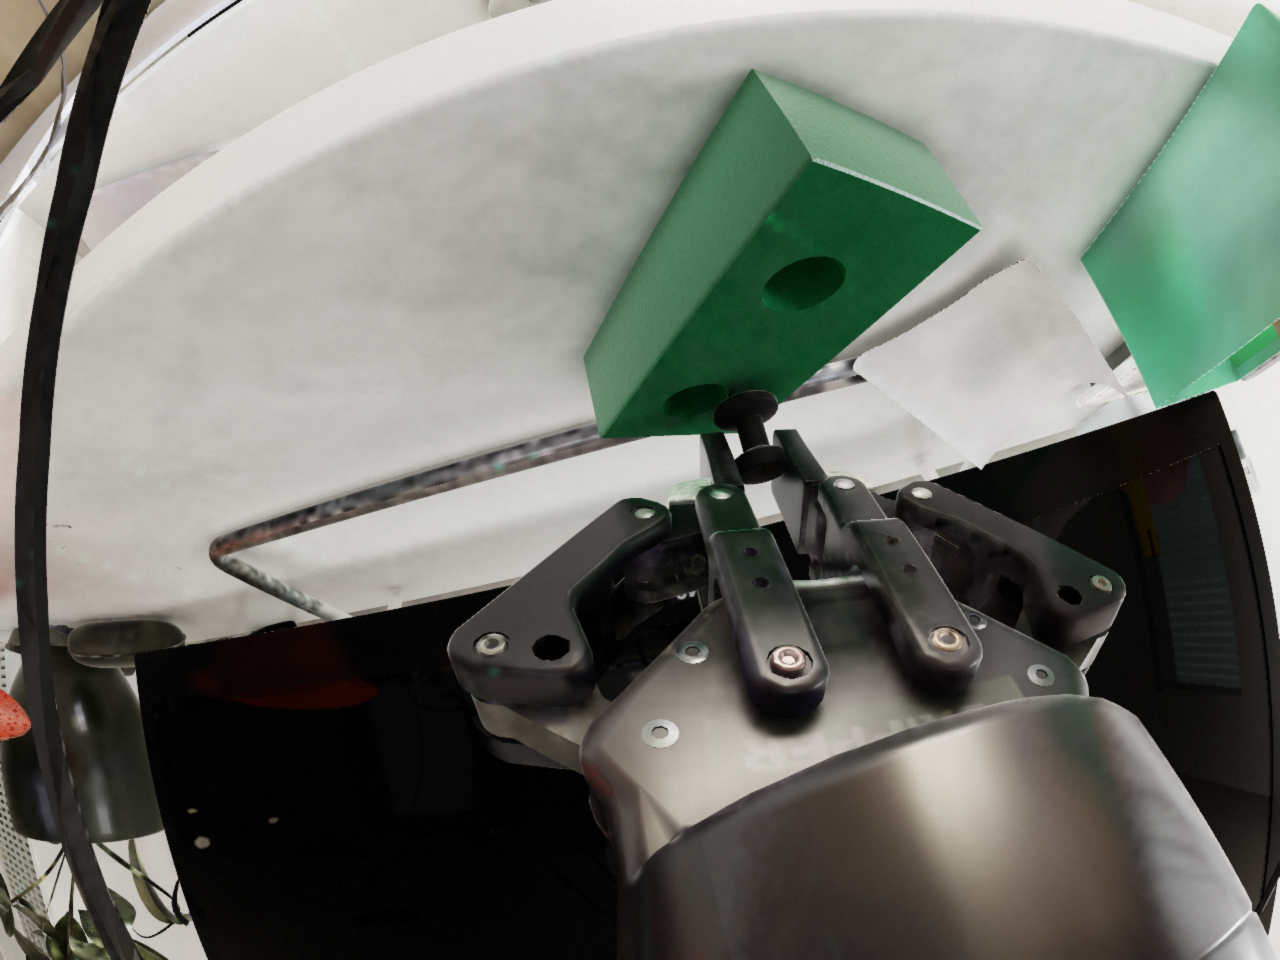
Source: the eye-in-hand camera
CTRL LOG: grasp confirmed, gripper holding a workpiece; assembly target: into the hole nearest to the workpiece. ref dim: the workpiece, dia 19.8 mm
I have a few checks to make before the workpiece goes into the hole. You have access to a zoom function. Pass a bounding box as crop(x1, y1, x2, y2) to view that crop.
crop(600, 290, 890, 580)
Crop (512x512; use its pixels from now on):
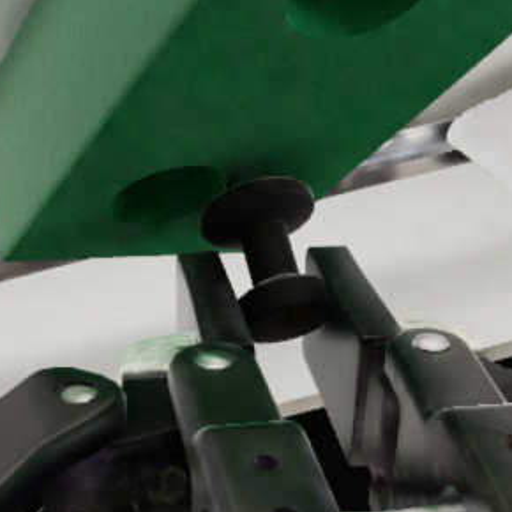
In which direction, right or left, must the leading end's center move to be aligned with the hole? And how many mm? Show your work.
Leading end at x=254, y=205, hole at x=168, y=196
Gap along the axis ≈ 4.9 mm
Pushed straight in, it lands at x=246, y=180
Its miss has a component of 79.0 px right
Scale that way ≈ 5.9 px/mm
Offset = 79.0 / 5.9 = 13.4 mm
Answer: left, 13.4 mm
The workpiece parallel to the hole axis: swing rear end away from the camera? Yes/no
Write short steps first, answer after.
If it were straight, the workpiece would be seen about 68° from end-on
It's seen about 63° from end-on
Its rear end leans 68 - 63 = 5° toward the camera, so its leading end points away from the camera
Answer: yes
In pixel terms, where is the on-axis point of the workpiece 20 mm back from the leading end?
x=285, y=313
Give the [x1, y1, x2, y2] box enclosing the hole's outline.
[109, 165, 226, 224]
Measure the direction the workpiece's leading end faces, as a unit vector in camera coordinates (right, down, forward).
[-0.18, -0.91, 0.37]
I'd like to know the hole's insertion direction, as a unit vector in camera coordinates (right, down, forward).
[-0.21, -0.93, 0.31]
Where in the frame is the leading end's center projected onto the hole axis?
x=176, y=222
